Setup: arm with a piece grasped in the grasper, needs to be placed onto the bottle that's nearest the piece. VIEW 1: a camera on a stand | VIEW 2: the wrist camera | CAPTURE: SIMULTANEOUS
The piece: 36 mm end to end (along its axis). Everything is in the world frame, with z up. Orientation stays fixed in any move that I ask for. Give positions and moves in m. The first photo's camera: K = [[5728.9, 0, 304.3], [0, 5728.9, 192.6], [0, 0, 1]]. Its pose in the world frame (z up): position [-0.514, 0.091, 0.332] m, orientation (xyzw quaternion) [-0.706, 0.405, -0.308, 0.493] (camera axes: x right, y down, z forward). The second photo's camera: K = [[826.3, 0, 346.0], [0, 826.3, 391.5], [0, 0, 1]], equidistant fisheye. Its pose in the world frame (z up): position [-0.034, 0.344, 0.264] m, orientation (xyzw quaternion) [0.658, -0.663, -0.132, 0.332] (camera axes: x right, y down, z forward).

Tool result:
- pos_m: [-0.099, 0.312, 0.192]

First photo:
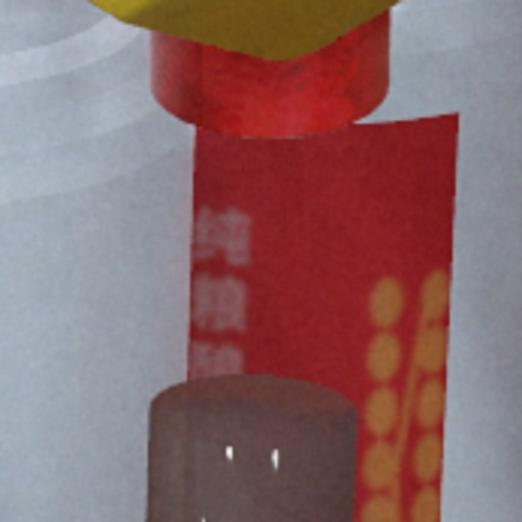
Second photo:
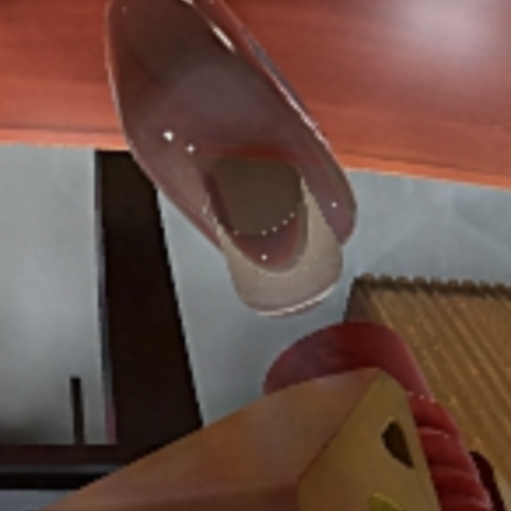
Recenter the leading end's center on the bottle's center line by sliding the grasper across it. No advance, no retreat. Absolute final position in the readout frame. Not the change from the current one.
[-0.099, 0.312, 0.192]
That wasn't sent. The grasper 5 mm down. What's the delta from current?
[0.000, 0.000, -0.005]
